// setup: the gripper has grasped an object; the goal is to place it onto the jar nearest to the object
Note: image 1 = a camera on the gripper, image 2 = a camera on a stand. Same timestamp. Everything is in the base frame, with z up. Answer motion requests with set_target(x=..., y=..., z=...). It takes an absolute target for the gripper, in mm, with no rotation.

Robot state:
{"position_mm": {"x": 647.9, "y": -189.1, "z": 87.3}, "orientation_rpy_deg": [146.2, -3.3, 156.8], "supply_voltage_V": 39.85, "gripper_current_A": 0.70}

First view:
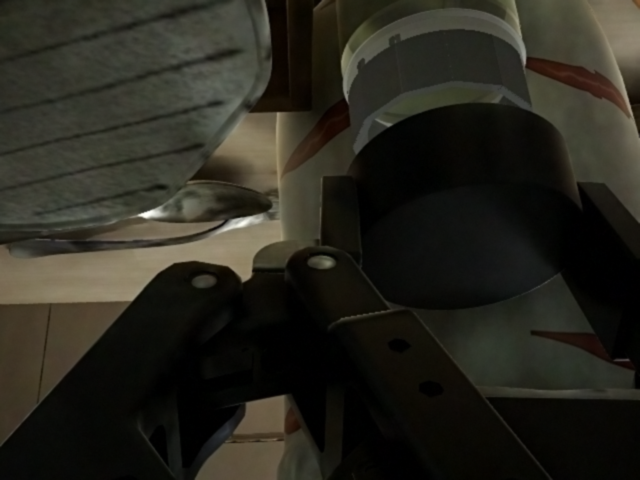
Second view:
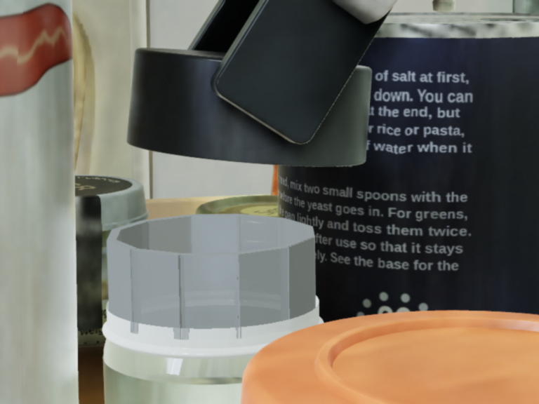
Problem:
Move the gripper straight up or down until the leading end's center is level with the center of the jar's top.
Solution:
set_target(x=647.9, y=-189.1, z=70.9)
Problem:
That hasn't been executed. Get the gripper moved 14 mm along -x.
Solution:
set_target(x=633.9, y=-189.1, z=87.3)
